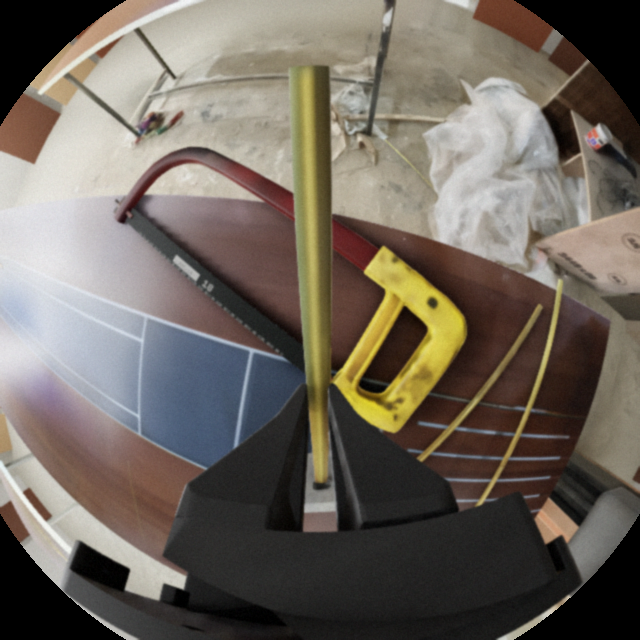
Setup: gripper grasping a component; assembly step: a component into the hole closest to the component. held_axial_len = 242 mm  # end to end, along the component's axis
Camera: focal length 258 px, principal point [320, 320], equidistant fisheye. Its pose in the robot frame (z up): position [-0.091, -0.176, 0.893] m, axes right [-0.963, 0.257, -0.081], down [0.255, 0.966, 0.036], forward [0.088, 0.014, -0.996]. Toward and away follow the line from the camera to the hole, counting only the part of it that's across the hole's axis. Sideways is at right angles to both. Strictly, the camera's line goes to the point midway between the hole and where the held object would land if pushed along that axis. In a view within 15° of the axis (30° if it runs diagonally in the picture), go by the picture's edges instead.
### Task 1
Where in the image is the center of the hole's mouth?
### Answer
[321, 484]
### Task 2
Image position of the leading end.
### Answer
[321, 480]
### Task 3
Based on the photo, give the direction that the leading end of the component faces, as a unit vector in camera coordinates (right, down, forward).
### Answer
[0.01, 0.80, 0.59]
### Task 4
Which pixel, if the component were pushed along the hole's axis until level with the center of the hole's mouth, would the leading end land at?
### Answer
[321, 481]
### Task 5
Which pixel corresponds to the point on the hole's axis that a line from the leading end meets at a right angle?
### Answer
[321, 483]
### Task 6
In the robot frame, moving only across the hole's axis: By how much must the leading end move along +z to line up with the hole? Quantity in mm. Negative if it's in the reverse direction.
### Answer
3.0
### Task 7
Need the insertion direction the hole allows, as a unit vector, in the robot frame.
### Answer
[0.04, 0.92, -0.40]
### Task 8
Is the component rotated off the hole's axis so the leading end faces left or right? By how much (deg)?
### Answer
7° left
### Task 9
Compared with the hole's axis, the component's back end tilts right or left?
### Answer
Right
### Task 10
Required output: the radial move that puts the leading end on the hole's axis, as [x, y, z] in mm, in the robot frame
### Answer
[0.0, 1.3, 3.0]
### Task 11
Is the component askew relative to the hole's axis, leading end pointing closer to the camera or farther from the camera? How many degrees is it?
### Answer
15° farther
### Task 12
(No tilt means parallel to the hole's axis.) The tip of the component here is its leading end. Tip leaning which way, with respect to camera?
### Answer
Away from the camera.
